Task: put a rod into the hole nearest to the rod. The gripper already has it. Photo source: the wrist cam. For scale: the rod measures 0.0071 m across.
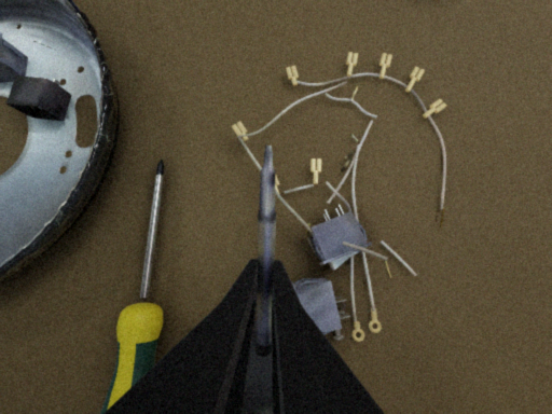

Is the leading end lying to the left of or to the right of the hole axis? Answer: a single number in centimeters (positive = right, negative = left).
0.08
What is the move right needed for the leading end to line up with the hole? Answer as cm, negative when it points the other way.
-0.08
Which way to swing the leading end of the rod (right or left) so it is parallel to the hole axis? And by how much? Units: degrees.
right, 5.8°
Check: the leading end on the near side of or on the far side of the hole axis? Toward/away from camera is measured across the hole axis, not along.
far side
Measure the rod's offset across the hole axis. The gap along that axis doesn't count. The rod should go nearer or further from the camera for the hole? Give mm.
Nearer, 2.6 mm.
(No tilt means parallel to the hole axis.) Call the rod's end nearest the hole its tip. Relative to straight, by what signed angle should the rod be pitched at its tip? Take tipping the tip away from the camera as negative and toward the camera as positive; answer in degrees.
+2.0°
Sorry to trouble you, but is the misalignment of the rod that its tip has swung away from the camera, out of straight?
Yes
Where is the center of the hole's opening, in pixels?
(263, 348)
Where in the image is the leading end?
(264, 340)
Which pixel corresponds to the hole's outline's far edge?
(262, 341)
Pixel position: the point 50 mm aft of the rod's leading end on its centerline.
(266, 254)
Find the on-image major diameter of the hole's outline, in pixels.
18 px
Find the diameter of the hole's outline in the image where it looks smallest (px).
15 px
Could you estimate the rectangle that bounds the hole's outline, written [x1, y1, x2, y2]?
[254, 341, 272, 356]
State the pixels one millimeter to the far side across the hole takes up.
1.9
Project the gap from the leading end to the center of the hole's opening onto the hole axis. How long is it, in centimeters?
0.20 cm
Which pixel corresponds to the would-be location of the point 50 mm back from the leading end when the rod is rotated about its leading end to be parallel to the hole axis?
(253, 253)
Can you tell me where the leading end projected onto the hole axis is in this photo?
(263, 345)
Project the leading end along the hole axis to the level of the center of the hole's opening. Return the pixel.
(264, 343)
